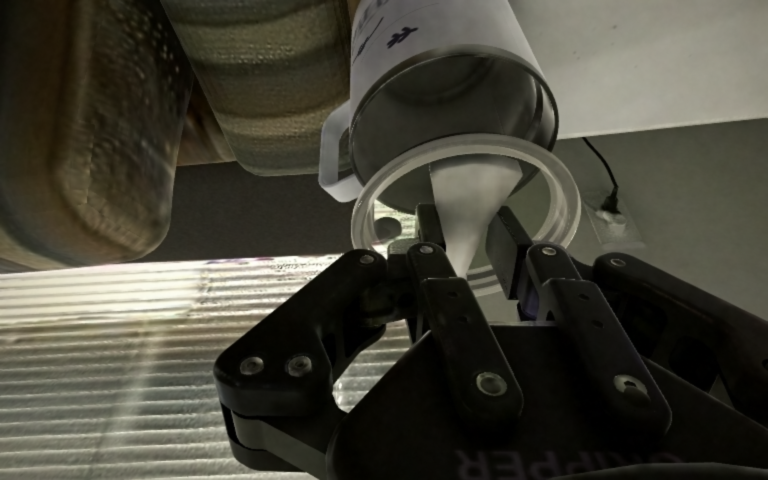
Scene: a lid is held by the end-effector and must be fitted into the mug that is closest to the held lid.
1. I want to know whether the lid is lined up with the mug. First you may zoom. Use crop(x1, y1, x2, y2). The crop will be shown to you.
crop(320, 0, 690, 370)
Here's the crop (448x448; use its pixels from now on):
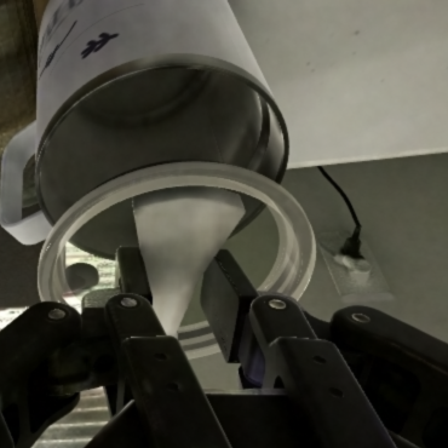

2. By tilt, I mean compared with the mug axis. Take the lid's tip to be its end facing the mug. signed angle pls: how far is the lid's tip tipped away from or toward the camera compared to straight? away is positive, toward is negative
+5°

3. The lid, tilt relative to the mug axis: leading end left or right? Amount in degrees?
0°

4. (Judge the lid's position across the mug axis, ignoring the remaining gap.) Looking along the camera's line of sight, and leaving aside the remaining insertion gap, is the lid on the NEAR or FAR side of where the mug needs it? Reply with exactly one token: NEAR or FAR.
FAR

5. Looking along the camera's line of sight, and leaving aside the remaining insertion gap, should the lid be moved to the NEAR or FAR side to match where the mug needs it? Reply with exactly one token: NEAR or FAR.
NEAR

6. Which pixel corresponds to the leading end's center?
[168, 263]

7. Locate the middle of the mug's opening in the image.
[159, 183]

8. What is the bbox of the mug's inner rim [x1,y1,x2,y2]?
[39, 68, 283, 261]

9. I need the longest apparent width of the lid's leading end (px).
249 px

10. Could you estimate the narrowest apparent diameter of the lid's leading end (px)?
173 px

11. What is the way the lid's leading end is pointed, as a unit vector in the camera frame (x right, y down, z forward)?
[0.00, -0.75, 0.67]

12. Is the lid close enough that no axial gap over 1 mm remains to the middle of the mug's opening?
No

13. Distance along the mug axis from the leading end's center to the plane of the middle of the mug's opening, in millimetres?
25.2 mm

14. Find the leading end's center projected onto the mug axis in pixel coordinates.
[169, 236]

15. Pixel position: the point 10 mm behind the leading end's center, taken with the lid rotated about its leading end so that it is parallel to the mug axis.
[172, 286]
